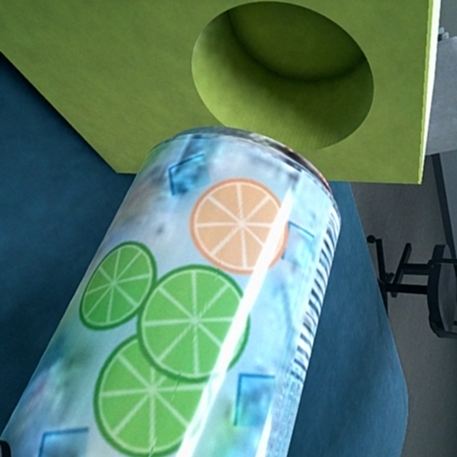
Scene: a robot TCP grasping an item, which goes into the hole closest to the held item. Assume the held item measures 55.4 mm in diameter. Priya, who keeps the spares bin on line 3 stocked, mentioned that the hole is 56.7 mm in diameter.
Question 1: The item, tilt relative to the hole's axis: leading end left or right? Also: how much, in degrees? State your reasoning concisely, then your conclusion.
Leading end at (245, 187)
50 mm back along its center line: (179, 364)
If it were straight, that would be at (182, 365)
The difference has a component of 2.9 px left
At about 4.35 px/mm, that's 2.9 / 4.35 = 0.7 mm
Its rear end leans asin(0.7 / 50) = 1° that way, so its leading end points right
So: Right, 1°

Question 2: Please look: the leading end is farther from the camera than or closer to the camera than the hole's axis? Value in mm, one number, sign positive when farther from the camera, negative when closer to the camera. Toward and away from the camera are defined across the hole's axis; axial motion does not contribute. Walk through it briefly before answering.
Leading end at (245, 187), hole at (277, 91)
Gap along the axis ≈ 34.6 mm
Pushed straight in, it lands at (276, 98)
Its miss has a component of 7.7 px farther from the camera
Scale that way ≈ 2.37 px/mm
Offset = 7.7 / 2.37 = 3.2 mm
So: 3.2

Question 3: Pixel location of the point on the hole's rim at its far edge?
(258, 144)

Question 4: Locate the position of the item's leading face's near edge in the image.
(264, 133)
